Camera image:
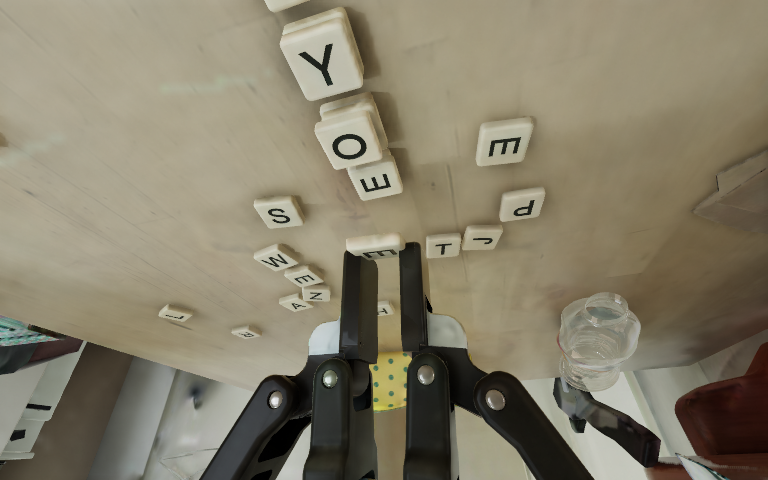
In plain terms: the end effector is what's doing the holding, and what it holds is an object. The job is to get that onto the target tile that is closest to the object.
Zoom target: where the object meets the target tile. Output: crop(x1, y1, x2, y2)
crop(260, 110, 430, 280)
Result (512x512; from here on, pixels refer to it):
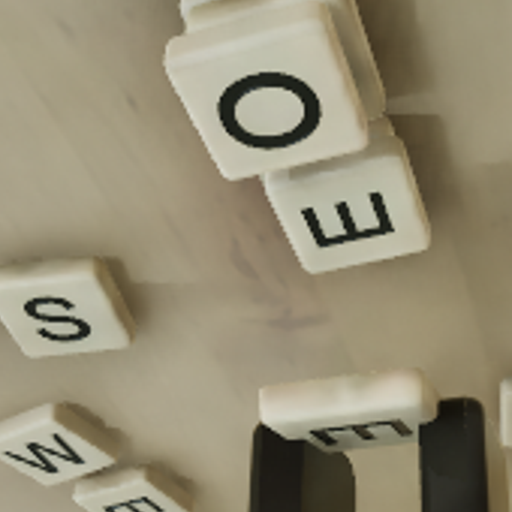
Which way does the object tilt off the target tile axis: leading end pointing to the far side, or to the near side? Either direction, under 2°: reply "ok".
Near side
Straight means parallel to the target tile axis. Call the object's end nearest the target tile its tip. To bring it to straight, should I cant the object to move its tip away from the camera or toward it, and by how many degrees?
Tip away from the camera, 18°
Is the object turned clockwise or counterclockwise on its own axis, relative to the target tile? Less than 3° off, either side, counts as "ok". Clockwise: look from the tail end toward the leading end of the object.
ok
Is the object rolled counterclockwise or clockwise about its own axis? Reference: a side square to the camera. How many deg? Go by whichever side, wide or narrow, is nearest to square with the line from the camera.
Counterclockwise, 14°
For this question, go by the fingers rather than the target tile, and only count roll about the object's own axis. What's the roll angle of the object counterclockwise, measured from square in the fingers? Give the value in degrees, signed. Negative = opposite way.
-1
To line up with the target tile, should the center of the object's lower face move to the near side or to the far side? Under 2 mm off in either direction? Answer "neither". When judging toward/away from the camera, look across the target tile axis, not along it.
neither
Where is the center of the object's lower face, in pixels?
(358, 397)
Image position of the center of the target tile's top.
(350, 220)
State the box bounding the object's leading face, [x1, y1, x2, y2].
[255, 364, 450, 424]
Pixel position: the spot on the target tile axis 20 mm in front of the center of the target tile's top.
(354, 336)
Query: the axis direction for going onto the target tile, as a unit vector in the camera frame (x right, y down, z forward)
[-0.04, -0.82, 0.57]
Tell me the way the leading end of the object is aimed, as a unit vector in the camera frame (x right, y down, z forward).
[-0.06, -0.96, 0.28]
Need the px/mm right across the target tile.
7.3
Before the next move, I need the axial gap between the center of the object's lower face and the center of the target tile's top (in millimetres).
29.4 mm
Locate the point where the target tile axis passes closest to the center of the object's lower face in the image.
(356, 398)
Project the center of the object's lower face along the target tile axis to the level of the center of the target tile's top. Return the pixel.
(352, 219)
